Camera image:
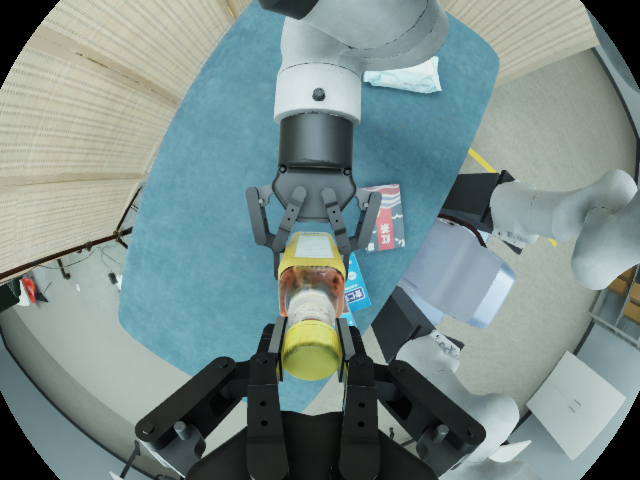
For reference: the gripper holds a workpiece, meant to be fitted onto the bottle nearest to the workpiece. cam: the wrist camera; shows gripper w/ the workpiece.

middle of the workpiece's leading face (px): [311, 338]
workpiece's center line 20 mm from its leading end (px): [311, 363]
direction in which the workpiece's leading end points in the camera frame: [-0.03, -0.35, 0.94]
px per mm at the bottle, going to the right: 1.6
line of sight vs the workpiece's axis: 44°
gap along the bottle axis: 7 mm
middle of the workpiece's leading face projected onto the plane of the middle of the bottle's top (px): [311, 332]
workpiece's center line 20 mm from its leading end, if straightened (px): [311, 360]
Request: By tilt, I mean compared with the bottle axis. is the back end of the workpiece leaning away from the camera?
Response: yes
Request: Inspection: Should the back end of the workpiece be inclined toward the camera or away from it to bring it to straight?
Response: The back end should be inclined 8° toward the camera.
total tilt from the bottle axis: 8°
